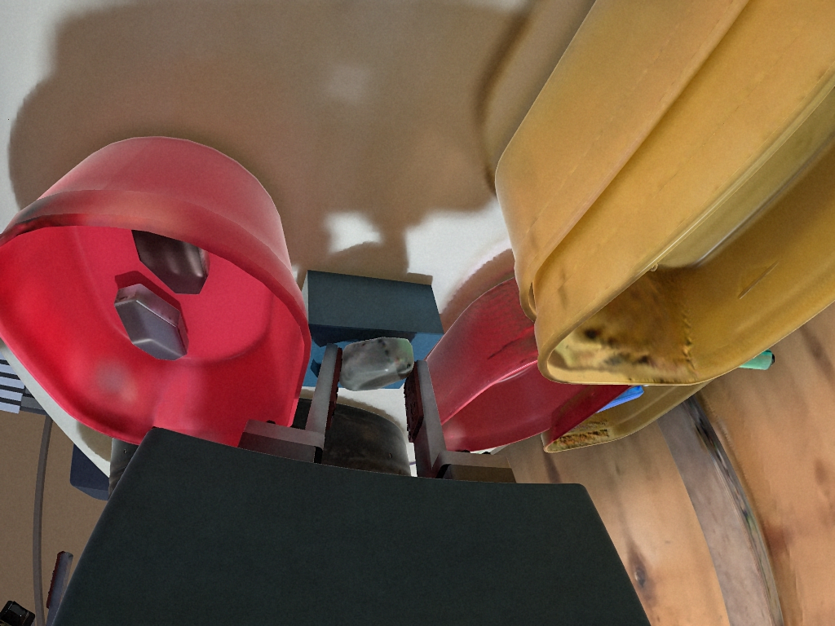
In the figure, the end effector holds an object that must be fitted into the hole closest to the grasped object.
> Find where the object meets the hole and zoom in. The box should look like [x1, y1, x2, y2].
[260, 180, 490, 410]
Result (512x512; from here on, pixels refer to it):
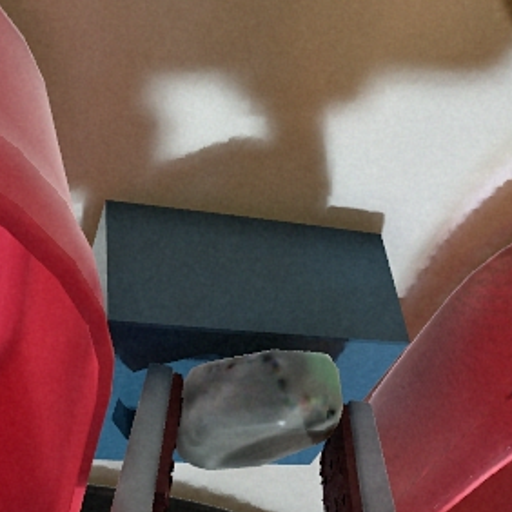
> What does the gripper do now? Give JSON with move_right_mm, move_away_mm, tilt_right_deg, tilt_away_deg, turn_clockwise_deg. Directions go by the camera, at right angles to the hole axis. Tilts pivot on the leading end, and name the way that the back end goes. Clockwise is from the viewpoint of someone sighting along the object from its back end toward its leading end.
{"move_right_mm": -15.6, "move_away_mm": 19.9, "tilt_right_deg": 2, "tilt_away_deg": -12, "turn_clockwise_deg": 0}
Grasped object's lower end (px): (249, 377)
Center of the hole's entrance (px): (186, 403)
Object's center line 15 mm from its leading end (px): (256, 442)
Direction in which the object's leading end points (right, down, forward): [-0.13, -0.91, 0.39]
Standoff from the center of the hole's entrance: 6.1 mm
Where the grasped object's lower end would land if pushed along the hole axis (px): (246, 354)
